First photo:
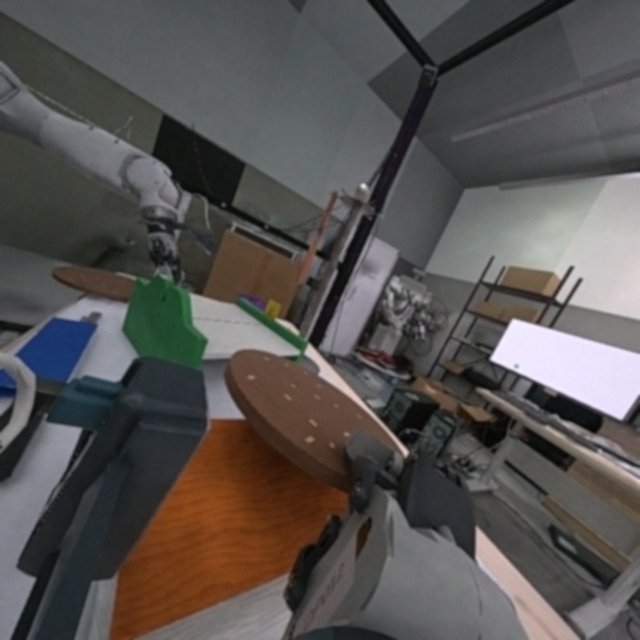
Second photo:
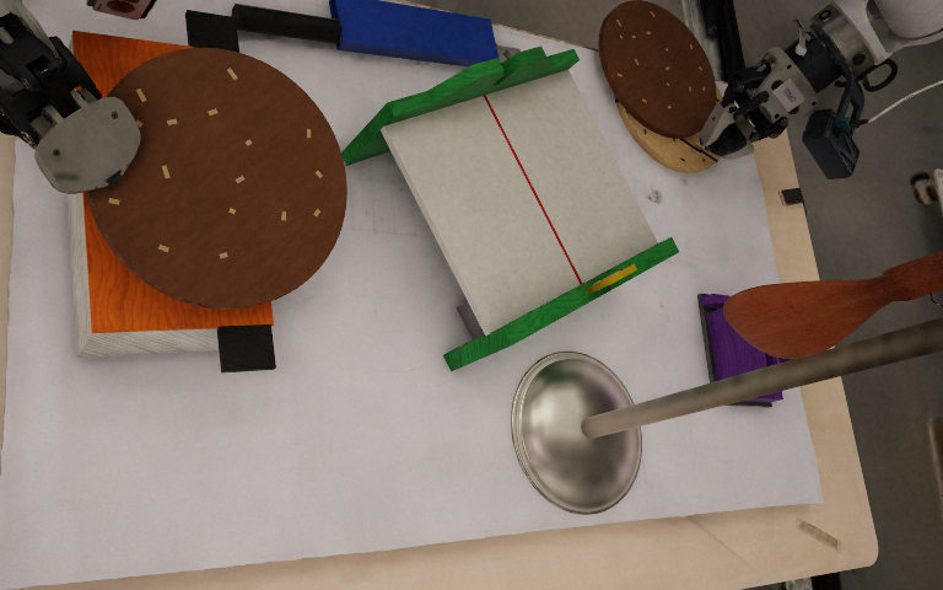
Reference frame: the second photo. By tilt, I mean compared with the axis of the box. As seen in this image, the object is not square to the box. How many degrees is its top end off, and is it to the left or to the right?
3.8 degrees, to the right

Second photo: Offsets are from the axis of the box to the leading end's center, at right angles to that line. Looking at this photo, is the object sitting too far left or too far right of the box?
It's sitting too far right.

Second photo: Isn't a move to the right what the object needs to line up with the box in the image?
No

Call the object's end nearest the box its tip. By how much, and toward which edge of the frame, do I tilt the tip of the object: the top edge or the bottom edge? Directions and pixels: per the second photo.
11.0° toward the bottom edge

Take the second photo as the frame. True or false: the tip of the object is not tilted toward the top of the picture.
False

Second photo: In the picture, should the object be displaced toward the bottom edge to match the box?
No
